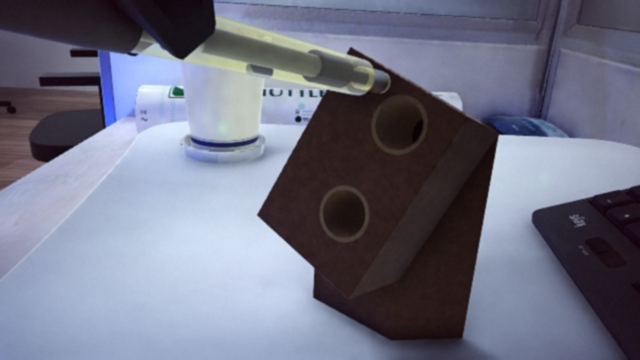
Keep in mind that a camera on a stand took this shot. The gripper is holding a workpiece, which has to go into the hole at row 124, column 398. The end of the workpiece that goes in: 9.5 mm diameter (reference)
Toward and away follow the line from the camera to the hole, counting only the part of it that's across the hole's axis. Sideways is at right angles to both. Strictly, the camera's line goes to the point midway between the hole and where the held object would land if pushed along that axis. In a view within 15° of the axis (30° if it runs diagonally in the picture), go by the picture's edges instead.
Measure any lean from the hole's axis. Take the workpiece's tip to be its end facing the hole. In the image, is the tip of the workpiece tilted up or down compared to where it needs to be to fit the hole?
up
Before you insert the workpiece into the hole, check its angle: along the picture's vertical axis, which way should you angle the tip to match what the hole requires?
Down
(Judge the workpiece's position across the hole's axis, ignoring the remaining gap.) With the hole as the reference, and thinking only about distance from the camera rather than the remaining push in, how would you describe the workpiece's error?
Further from the camera than the target
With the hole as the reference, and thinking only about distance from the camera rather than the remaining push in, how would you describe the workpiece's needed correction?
Closer to the camera
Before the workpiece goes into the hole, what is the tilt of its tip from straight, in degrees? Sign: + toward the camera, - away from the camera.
+4°
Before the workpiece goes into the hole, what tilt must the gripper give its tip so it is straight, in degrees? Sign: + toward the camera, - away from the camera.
-4°
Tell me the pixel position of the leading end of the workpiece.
(381, 82)
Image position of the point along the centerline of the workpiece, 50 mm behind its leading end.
(254, 51)
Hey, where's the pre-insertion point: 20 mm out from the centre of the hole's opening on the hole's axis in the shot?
(367, 114)
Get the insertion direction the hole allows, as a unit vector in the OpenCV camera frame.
[0.52, 0.03, 0.85]
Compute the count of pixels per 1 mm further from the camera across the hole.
3.3
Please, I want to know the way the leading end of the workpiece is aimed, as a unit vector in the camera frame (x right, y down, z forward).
[0.62, -0.03, 0.79]
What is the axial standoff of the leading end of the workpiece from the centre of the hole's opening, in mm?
1.4 mm
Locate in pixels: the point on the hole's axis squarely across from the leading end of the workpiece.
(396, 124)
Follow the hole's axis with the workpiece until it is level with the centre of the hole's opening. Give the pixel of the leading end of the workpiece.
(383, 83)
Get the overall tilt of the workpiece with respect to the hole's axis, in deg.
7 deg
